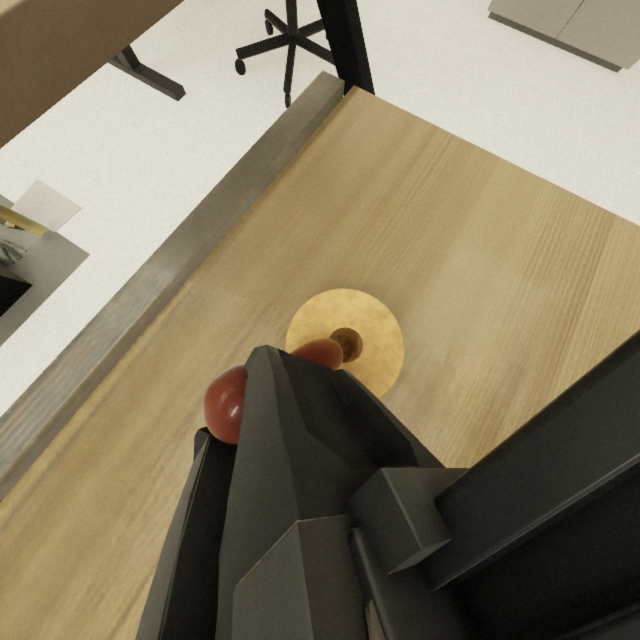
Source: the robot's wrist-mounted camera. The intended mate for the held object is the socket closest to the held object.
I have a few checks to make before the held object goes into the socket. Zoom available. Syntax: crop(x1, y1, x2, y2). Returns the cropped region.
crop(280, 280, 410, 410)
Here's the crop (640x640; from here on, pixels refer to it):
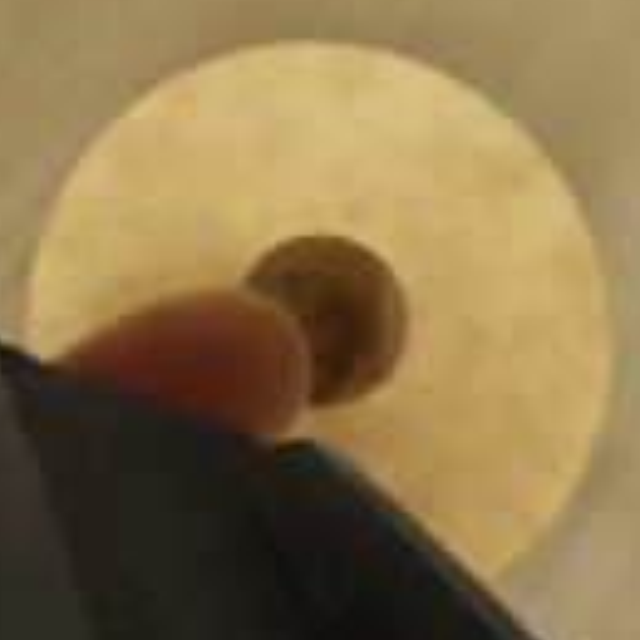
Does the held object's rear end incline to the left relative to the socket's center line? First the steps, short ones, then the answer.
Leading end at (238, 364)
10 mm back along its center line: (205, 383)
If it were straight, that would be at (245, 359)
The difference has a component of 39.8 px to the left
At about 10.25 px/mm, that's 39.8 / 10.25 = 3.9 mm
Its rear end leans asin(3.9 / 10) = 23° that way, so its leading end points to the right
Answer: Yes
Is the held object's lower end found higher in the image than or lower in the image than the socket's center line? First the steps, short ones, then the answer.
Leading end at (238, 364), socket at (322, 318)
Gap along the axis ≈ 10.0 mm
Pushed straight in, it lands at (233, 369)
Its miss has a component of 51.0 px toward the bottom of the picture
Scale that way ≈ 8.63 px/mm
Offset = 51.0 / 8.63 = 5.9 mm
Answer: Lower
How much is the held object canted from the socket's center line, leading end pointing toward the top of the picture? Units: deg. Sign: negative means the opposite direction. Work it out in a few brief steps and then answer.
Leading end at (238, 364)
10 mm back along its center line: (205, 383)
If it were straight, that would be at (245, 359)
The difference has a component of 24.3 px toward the bottom of the picture
At about 10.39 px/mm, that's 24.3 / 10.39 = 2.3 mm
Its rear end leans asin(2.3 / 10) = 13° that way, so its leading end points toward the top of the picture
Answer: 13
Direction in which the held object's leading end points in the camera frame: [0.37, -0.04, 0.93]
